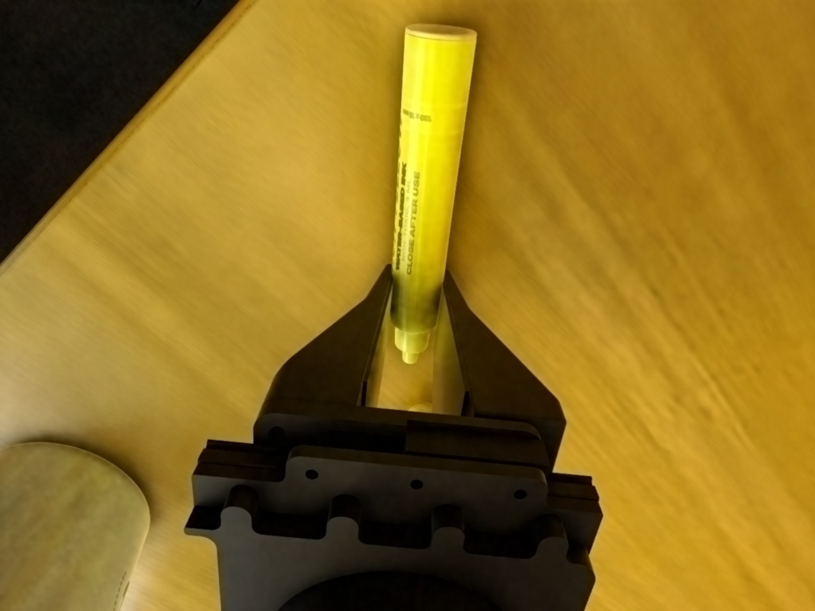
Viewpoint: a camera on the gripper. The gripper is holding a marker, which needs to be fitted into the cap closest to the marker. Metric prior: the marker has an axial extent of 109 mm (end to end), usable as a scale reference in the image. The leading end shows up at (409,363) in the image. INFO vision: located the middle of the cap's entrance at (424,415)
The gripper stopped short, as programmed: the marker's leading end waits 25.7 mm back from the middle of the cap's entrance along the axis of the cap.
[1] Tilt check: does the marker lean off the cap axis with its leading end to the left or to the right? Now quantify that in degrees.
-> 1° right

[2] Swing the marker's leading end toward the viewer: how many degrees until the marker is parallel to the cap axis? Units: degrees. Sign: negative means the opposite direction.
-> 1

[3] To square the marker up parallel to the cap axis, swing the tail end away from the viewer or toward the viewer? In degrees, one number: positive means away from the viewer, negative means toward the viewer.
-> 1
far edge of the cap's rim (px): (425,404)

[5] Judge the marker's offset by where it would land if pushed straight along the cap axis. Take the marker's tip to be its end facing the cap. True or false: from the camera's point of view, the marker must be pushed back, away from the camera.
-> True

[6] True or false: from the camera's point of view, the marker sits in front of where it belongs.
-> True

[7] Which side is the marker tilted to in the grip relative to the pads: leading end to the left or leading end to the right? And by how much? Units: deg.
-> 2° right
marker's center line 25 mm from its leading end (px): (414,305)
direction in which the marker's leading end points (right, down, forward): [-0.07, 0.84, 0.54]
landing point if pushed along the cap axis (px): (403,416)
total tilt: 1°
